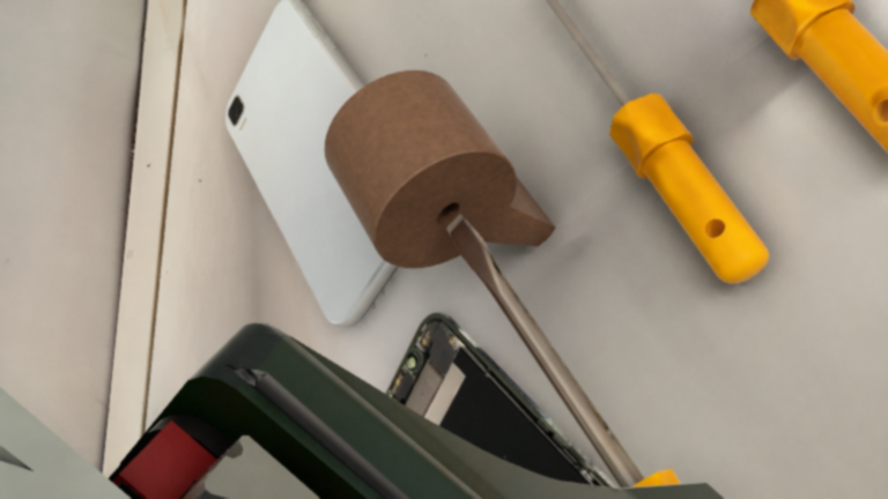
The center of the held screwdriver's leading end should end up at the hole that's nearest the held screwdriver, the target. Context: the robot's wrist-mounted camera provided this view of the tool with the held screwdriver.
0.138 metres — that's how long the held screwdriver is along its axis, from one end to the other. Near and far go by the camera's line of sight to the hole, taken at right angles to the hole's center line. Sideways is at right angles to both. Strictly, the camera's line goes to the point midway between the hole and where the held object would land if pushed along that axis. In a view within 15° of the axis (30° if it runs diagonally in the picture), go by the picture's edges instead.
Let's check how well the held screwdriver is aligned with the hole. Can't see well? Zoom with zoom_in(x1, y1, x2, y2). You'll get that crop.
zoom_in(390, 180, 540, 330)
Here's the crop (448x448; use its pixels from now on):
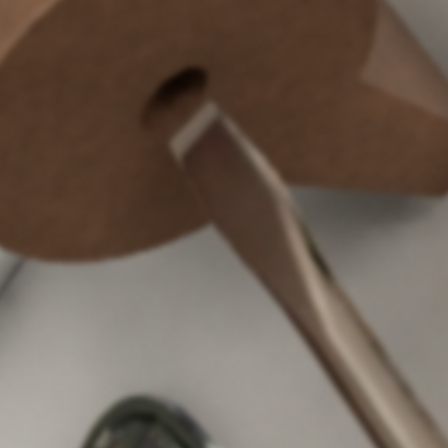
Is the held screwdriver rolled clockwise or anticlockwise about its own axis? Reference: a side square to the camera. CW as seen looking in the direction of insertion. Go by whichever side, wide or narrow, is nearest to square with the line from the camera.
Anticlockwise
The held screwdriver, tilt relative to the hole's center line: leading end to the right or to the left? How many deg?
0.4 deg left
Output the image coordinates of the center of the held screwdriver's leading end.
(192, 122)
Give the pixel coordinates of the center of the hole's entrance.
(173, 99)
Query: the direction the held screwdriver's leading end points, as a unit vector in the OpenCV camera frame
[-0.47, -0.72, 0.50]
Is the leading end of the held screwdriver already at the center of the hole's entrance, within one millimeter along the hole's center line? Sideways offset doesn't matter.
No
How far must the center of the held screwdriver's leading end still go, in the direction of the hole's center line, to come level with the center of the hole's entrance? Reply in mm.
3.7 mm
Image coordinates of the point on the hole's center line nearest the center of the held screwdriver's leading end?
(192, 127)
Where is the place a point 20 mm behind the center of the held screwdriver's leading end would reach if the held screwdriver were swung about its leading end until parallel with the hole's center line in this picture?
(299, 282)
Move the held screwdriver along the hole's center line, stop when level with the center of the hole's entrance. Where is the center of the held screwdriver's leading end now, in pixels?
(173, 94)
